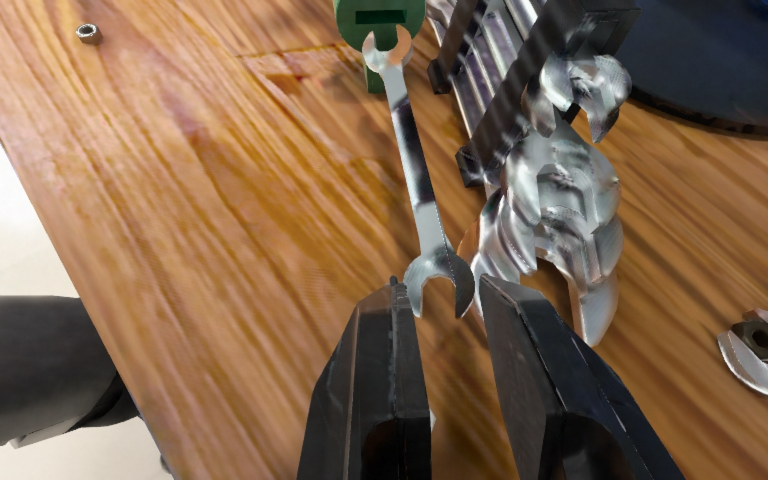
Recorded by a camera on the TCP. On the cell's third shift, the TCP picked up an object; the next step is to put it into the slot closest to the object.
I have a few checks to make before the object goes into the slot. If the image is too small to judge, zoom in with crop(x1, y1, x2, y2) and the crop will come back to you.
crop(230, 0, 440, 210)
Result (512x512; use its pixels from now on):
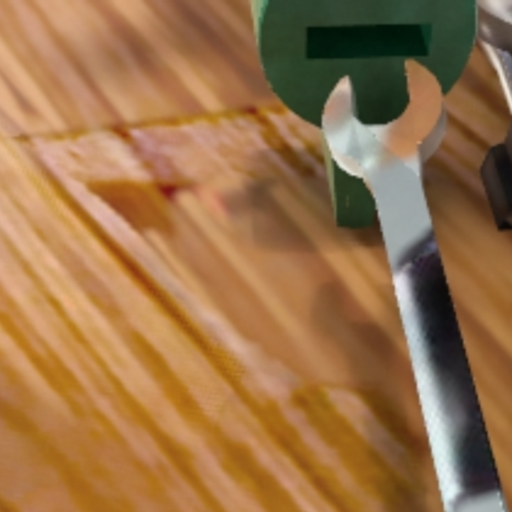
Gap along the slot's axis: 7.9 mm
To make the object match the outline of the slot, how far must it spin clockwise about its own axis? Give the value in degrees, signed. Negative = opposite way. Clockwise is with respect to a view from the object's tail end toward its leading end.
+18
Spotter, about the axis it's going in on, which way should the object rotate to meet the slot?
Clockwise
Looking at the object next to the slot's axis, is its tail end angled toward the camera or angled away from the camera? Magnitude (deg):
Away, 6°
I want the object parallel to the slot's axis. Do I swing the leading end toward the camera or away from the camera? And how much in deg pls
Away, 6°
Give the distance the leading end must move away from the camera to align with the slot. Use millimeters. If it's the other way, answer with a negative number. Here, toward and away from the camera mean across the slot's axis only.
+0.1
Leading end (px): (376, 77)
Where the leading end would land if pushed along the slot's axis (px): (367, 41)
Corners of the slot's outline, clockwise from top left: (306, 26), (432, 23), (428, 55), (305, 59)
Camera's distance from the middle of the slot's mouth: 16.4 cm
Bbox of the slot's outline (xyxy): [305, 23, 432, 59]
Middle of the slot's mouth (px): (368, 41)
